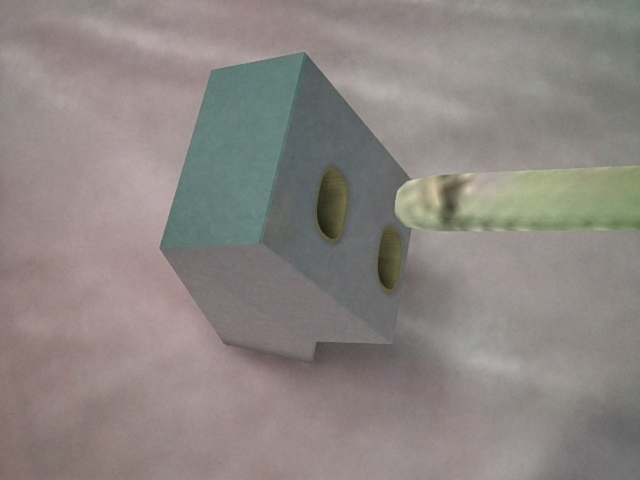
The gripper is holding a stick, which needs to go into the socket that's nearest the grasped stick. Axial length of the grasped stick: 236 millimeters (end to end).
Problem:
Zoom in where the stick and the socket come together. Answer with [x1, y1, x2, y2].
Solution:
[260, 60, 610, 410]
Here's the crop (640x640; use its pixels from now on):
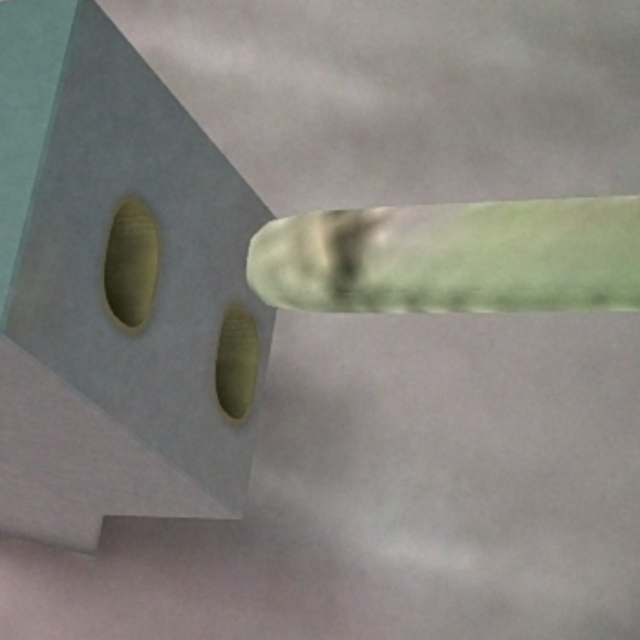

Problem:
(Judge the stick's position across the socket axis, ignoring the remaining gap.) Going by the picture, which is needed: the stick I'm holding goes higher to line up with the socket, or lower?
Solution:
higher

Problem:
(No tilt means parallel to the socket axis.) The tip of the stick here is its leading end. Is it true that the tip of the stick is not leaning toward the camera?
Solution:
No

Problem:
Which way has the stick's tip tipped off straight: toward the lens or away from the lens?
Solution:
Toward the lens, by 4.9°.

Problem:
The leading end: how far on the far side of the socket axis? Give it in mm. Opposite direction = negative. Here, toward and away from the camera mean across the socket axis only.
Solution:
-1.1
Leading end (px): x=254, y=263
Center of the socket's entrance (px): x=131, y=264
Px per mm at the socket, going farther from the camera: 3.3
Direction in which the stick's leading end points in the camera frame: [-0.89, 0.01, 0.45]
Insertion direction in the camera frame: [-0.85, 0.04, 0.52]
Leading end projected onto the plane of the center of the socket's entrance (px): x=128, y=272
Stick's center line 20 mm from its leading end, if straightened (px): x=386, y=254
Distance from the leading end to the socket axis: 1.7 mm
